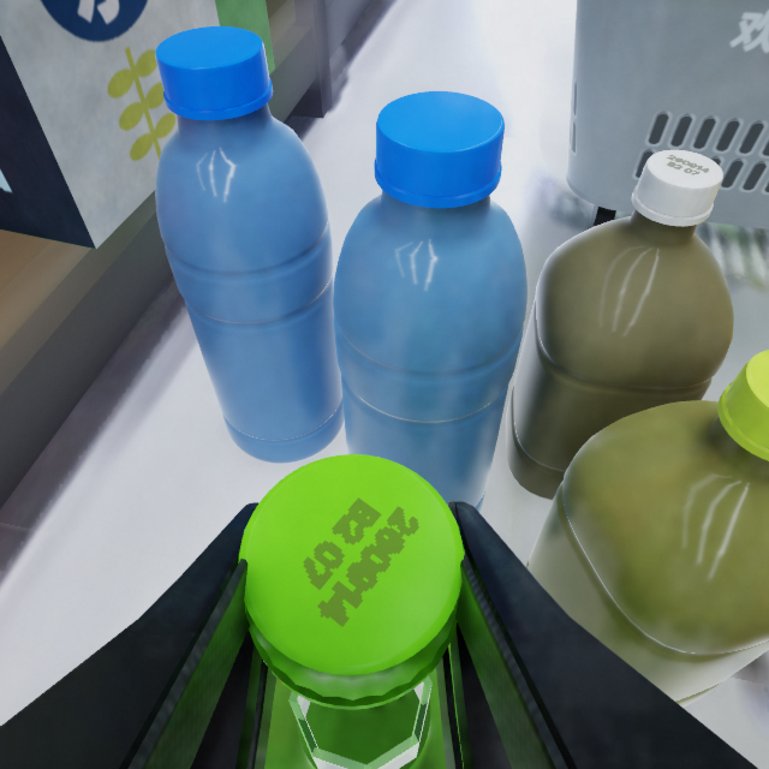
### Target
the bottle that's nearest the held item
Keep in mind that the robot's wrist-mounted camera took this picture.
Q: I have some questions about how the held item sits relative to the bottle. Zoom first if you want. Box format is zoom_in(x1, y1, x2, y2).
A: zoom_in(160, 319, 610, 769)
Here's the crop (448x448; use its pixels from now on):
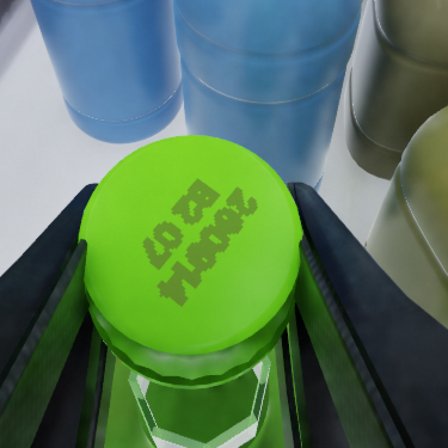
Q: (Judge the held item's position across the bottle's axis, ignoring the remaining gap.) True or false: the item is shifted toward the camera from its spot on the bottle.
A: False
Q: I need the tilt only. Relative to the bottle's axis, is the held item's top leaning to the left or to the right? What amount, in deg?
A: 1° right
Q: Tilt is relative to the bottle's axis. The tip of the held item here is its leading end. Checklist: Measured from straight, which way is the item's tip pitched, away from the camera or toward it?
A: The tip is pitched 5° away from the camera.
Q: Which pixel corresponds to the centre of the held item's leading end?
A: (192, 272)
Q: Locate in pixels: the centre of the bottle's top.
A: (199, 370)
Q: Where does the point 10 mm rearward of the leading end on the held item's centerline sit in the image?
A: (192, 251)
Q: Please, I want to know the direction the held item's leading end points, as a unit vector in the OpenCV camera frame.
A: [-0.03, 0.58, 0.82]
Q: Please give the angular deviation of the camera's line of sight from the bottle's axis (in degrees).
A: 14
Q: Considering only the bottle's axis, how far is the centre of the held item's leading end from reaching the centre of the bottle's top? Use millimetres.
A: Can't tell exactly when looking along the axis: about 23 to 37 mm. A side view would settle it.
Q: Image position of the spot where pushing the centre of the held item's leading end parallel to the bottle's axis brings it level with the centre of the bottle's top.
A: (199, 327)
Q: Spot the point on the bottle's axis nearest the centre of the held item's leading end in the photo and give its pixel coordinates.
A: (193, 322)
